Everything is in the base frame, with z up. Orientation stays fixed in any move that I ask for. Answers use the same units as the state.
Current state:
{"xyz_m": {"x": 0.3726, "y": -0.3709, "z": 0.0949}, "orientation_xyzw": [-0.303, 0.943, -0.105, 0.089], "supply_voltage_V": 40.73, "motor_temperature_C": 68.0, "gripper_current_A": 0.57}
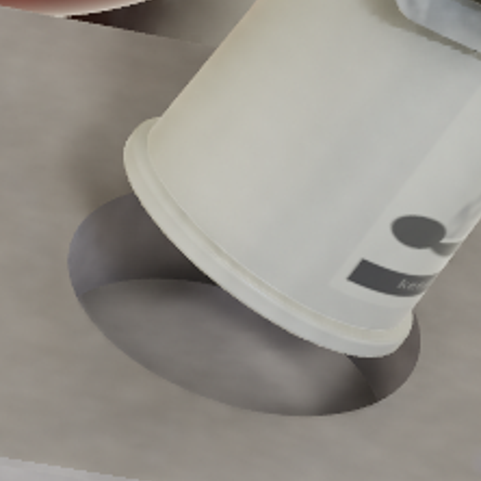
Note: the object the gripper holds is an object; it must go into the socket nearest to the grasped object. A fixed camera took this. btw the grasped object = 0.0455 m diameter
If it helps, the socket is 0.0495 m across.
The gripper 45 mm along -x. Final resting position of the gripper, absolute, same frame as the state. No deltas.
{"x": 0.3276, "y": -0.3709, "z": 0.0949}
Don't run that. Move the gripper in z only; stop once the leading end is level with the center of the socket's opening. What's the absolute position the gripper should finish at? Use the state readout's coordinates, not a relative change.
{"x": 0.3726, "y": -0.3709, "z": 0.0855}
